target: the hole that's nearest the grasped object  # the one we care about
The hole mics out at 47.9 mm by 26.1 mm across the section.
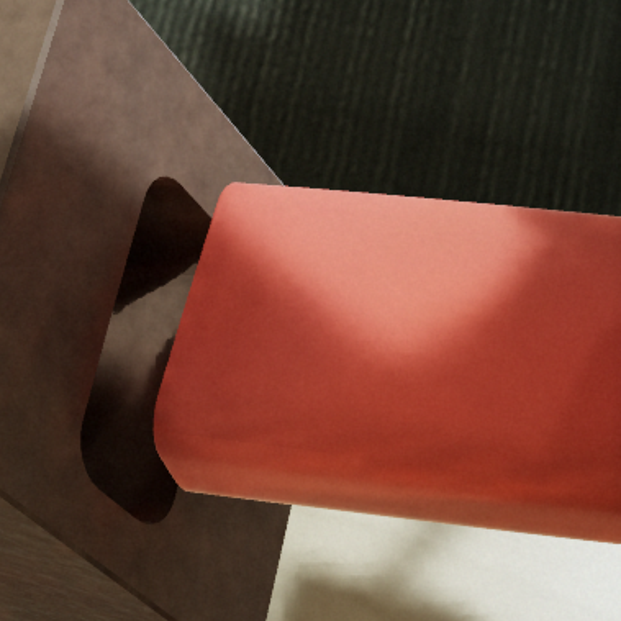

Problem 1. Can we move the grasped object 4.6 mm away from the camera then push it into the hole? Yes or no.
No. Tilt the grasped object's tail end 6° up in the image and 10° toward the camera, pivoting on its leading end. Roll it 4° counterclockwise, as seen from its tail end. Then make that move, and guide it straight in.
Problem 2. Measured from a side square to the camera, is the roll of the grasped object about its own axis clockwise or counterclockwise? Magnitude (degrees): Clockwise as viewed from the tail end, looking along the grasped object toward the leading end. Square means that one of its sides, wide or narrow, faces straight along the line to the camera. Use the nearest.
29° clockwise
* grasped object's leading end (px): [206, 334]
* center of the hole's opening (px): [159, 348]
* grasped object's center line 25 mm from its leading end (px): [387, 353]
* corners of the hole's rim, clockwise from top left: [155, 156], [237, 246], [164, 541], [69, 466]
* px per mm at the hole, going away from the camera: 3.8
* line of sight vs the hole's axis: 58°
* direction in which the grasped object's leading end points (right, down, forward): [-0.89, -0.09, 0.45]
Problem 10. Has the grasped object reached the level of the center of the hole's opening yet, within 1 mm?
no
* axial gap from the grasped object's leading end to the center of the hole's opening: 10.5 mm
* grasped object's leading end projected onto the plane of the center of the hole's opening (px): [141, 335]
